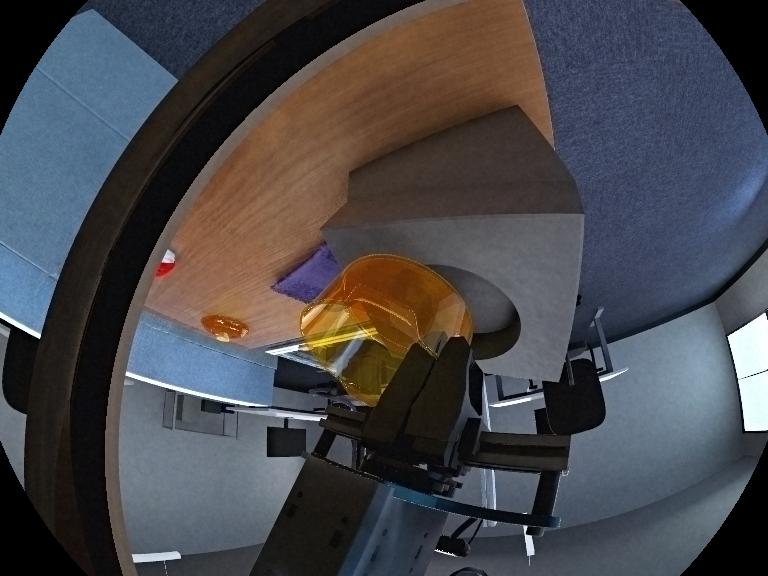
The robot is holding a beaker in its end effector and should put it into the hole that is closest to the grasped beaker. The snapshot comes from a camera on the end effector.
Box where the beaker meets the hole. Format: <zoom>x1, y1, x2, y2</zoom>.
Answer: <zoom>260, 140, 600, 480</zoom>
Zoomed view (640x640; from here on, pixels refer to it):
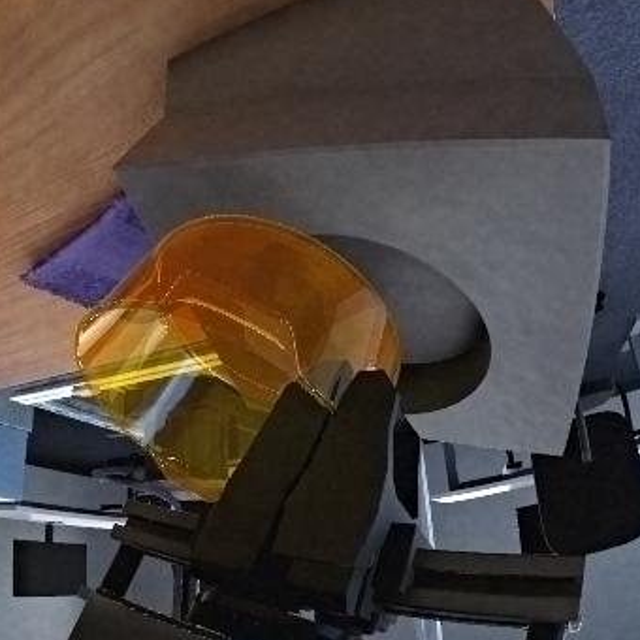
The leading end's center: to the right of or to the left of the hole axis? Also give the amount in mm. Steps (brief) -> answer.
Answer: Leading end at (269, 326), hole at (357, 339)
Gap along the axis ≈ 10.7 mm
Pushed straight in, it lands at (283, 300)
Its miss has a component of 83.5 px to the left
Scale that way ≈ 3.25 px/mm
Offset = 83.5 / 3.25 = 25.7 mm
Answer: left, 25.7 mm
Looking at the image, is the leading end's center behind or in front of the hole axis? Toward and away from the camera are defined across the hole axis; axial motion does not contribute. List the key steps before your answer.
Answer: Leading end at (269, 326), hole at (357, 339)
Gap along the axis ≈ 10.7 mm
Pushed straight in, it lands at (283, 300)
Its miss has a component of 5.5 px toward the viewer
Scale that way ≈ 1.95 px/mm
Offset = 5.5 / 1.95 = 2.8 mm
Answer: in front
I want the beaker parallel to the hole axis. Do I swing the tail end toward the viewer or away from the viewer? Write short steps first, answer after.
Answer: Leading end at (269, 326)
30 mm back along its center line: (223, 403)
If it were straight, that would be at (226, 409)
The difference has a component of 3.6 px toward the viewer
At about 1.56 px/mm, that's 3.6 / 1.56 = 2.3 mm
Its tail end leans asin(2.3 / 30) = 4° that way, so its leading end points away from the viewer
Answer: away
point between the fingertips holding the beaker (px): (362, 386)
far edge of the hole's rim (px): (323, 396)
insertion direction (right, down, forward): [0.42, -0.69, 0.59]
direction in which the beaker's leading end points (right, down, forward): [0.45, -0.62, 0.64]
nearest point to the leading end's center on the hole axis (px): (346, 366)
